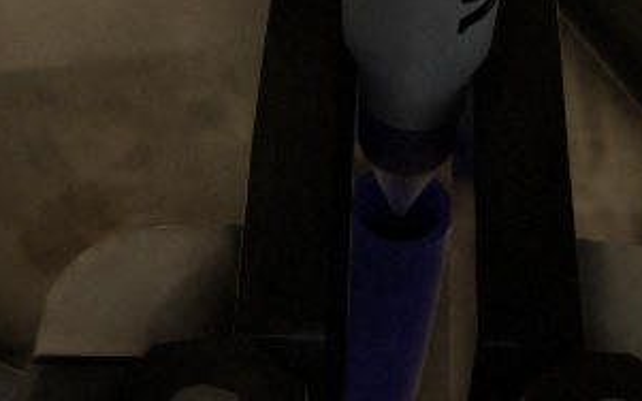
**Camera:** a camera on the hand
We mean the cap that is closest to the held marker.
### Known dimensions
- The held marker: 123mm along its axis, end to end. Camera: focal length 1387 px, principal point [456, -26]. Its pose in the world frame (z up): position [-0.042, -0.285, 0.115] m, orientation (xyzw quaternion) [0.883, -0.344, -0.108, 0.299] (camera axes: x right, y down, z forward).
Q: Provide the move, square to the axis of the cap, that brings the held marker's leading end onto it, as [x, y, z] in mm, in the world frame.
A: [1.1, 0.1, -9.6]
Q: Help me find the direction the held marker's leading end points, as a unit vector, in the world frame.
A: [-0.67, -0.64, -0.38]
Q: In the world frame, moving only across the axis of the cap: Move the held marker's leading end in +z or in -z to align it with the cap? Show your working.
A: Move right ≈ -0.1 mm, along [0.66, -0.75, 0.07]
Move away from the camera ≈ 9.7 mm, along [0.12, 0.01, -0.99]
z: -0.1 × 0.07 + 9.7 × -0.99 = -9.6 mm
=> -z
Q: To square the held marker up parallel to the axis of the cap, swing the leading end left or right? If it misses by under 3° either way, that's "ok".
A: ok
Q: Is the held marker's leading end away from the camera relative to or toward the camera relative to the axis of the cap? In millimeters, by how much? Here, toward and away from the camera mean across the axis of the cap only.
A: 9.7 mm toward
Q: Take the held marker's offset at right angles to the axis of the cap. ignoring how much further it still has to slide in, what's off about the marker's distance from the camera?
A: it's too close
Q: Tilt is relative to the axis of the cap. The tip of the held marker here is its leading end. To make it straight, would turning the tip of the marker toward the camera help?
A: Yes
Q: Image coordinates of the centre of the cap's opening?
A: [399, 207]
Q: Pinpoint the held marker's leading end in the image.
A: [399, 212]
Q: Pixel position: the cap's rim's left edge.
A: [356, 201]
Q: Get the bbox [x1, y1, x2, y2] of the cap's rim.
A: [356, 173, 441, 242]
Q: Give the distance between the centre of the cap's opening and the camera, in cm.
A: 15.3 cm
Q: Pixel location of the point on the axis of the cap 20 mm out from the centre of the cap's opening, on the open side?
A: [414, 82]
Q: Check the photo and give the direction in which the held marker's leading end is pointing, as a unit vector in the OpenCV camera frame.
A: [-0.07, 0.50, 0.86]
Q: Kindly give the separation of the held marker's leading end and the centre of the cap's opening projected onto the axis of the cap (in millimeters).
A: 11.6
